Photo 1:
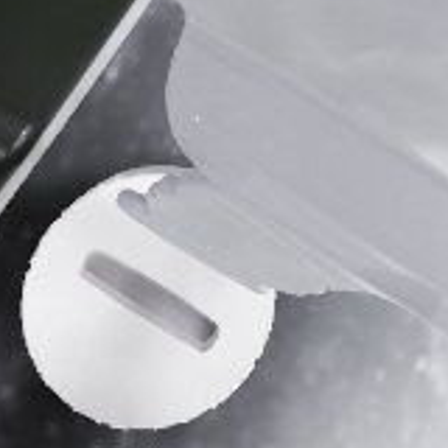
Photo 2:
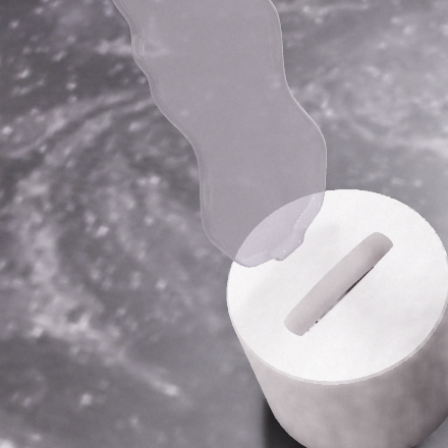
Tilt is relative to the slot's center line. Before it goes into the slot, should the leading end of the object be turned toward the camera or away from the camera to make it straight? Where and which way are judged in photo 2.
away
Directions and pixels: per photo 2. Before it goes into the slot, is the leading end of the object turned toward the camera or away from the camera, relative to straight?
toward
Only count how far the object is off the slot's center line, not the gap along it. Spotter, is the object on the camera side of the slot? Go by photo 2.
No
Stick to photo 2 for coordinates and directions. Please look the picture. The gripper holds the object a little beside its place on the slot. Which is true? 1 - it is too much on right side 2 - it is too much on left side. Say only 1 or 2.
2
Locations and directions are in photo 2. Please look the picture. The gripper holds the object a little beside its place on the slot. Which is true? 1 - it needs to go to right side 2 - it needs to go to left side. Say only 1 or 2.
1
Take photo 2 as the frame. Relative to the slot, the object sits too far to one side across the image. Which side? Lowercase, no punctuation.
left
